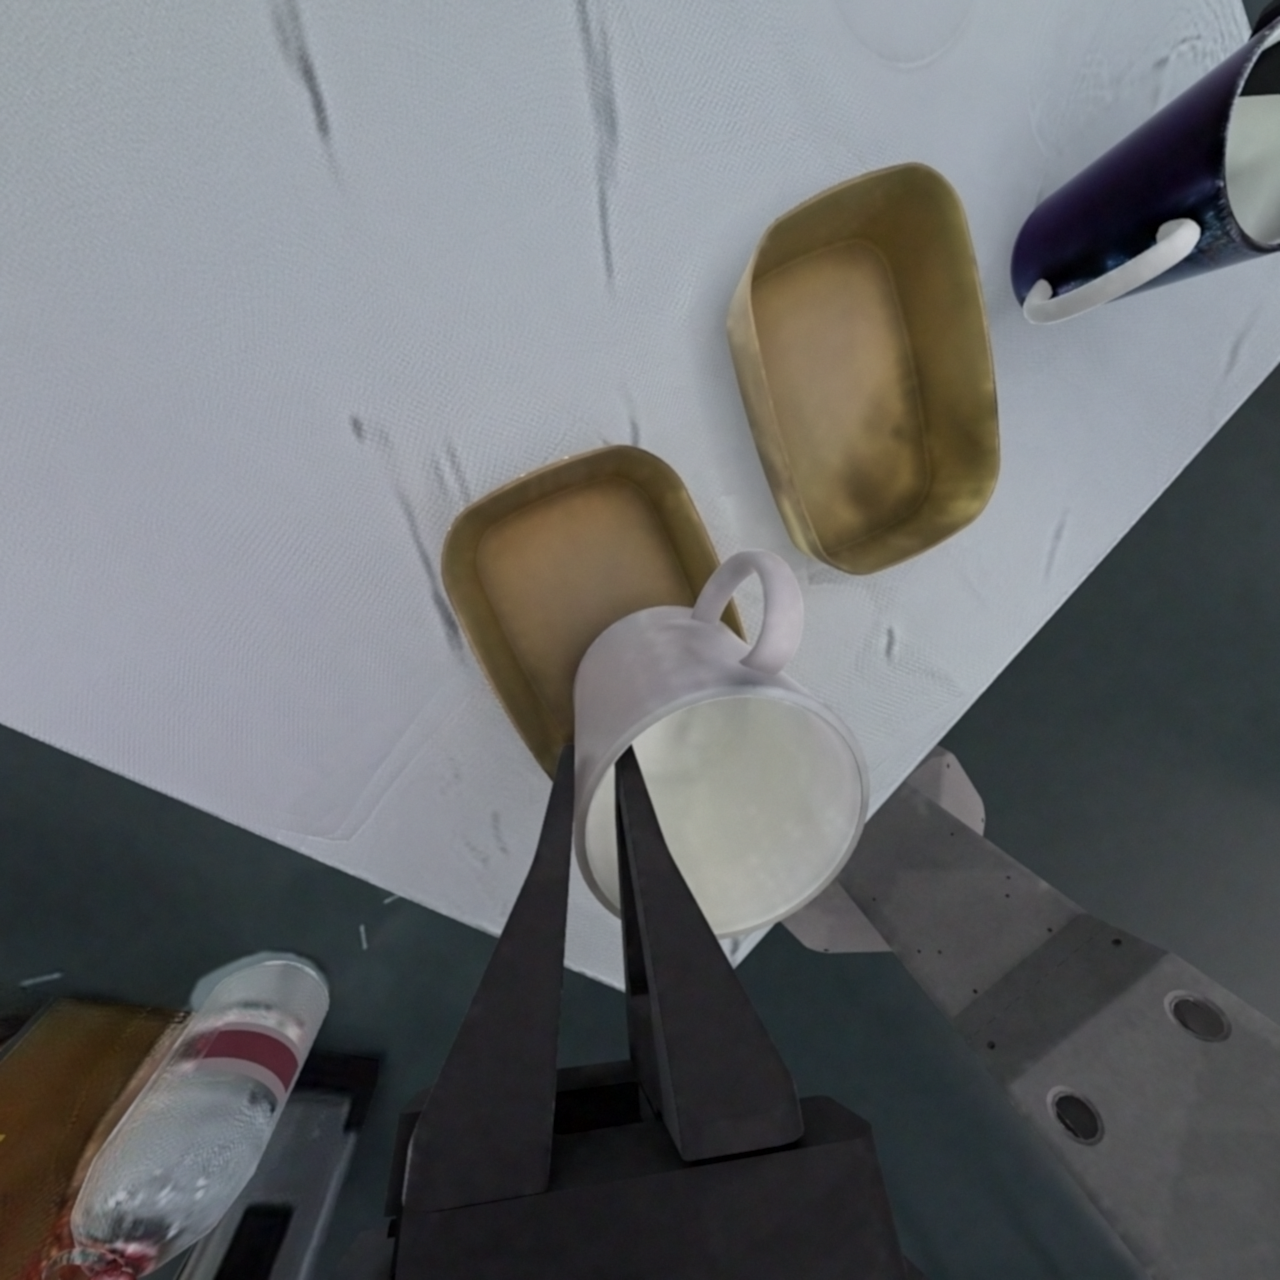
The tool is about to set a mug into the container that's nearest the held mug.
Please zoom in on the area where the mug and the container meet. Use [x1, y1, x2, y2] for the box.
[240, 320, 890, 970]
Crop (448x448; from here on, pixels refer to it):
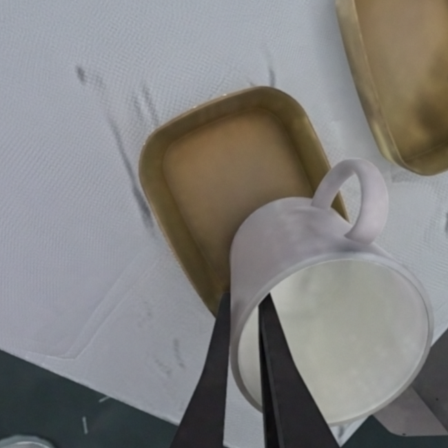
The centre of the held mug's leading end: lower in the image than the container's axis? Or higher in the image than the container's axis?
Lower
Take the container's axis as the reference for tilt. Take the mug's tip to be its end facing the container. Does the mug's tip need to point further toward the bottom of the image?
Yes
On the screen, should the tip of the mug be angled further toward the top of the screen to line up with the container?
No
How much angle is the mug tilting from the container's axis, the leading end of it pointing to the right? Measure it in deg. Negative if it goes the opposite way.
3
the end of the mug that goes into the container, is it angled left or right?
right
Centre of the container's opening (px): [261, 227]
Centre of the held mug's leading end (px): [293, 258]
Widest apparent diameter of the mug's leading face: 125 px
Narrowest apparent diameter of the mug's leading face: 113 px
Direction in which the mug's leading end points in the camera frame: [-0.15, -0.30, 0.94]
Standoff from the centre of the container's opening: 10 mm
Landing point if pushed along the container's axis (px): [289, 253]
